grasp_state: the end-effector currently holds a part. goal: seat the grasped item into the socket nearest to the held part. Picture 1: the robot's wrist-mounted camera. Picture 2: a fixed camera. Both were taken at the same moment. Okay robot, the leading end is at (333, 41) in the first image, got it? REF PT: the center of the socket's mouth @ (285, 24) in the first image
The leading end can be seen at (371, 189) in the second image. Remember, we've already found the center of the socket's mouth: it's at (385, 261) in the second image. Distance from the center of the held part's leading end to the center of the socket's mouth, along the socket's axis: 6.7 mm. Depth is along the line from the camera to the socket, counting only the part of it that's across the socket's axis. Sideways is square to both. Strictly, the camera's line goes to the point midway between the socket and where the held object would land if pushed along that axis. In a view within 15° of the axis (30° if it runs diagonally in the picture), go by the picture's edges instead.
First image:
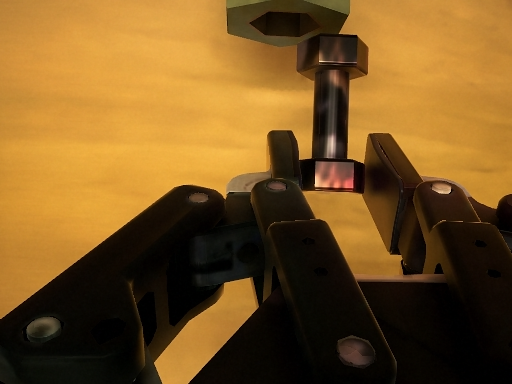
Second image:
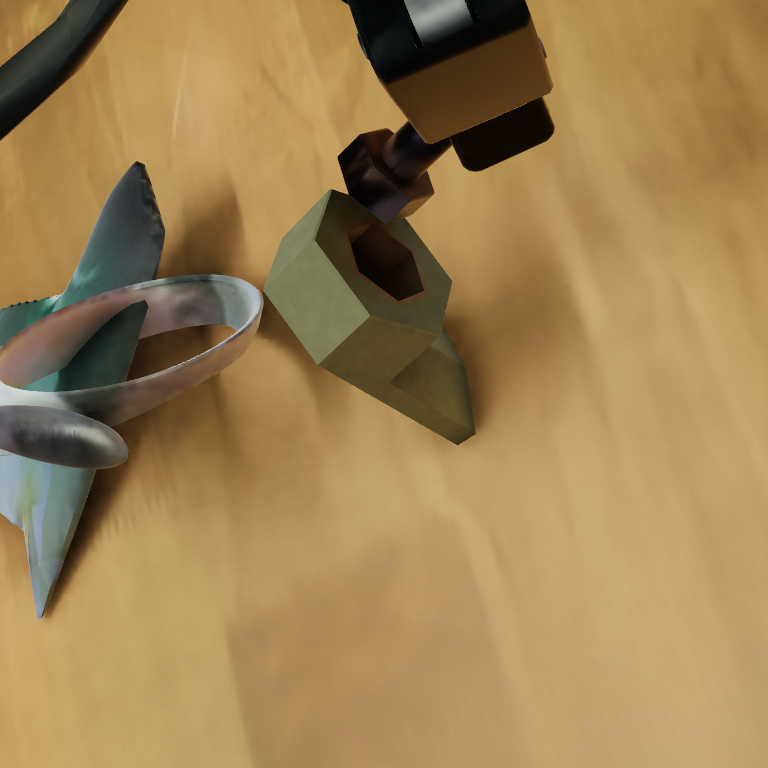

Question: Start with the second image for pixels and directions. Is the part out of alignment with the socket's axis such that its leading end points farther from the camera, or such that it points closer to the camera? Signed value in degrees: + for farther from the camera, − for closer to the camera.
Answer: -1
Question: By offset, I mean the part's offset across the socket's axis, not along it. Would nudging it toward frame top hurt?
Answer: Yes
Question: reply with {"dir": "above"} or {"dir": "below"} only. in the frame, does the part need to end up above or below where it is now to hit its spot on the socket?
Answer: {"dir": "below"}
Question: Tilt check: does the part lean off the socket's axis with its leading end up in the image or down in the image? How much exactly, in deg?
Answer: up, 1°
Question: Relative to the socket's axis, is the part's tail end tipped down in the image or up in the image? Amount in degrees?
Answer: down, 1°
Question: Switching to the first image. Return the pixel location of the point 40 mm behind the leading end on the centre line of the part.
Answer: (329, 167)
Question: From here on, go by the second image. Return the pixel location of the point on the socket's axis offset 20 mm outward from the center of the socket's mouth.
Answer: (439, 210)
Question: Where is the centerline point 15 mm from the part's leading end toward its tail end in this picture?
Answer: (412, 150)
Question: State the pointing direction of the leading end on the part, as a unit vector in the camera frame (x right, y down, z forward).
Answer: [-0.63, 0.54, 0.55]
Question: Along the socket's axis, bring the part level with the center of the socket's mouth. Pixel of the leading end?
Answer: (354, 206)
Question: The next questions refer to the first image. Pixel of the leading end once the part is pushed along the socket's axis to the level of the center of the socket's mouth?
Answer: (333, 21)
